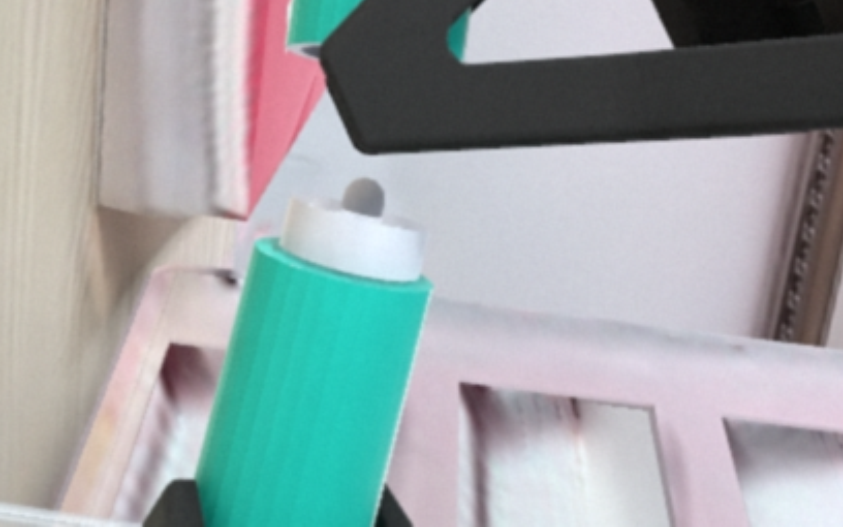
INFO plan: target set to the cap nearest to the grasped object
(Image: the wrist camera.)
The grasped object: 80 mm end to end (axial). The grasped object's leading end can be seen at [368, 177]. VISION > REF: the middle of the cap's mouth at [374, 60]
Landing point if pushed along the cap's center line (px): [385, 59]
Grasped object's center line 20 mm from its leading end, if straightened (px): [348, 323]
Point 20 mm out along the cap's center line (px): [354, 200]
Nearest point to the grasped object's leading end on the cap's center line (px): [357, 175]

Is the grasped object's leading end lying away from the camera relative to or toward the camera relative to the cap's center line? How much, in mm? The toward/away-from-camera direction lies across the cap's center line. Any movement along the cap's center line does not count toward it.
Hard to tell from this view: somewhere between 11.0 mm toward and 1.0 mm toward. A closer look or another angle would help.
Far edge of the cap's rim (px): [373, 68]
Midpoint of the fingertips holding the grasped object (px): [266, 495]
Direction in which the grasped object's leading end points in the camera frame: [0.25, -0.97, 0.03]

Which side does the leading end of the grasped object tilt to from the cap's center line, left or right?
Right
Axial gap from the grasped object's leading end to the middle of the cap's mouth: 16.6 mm
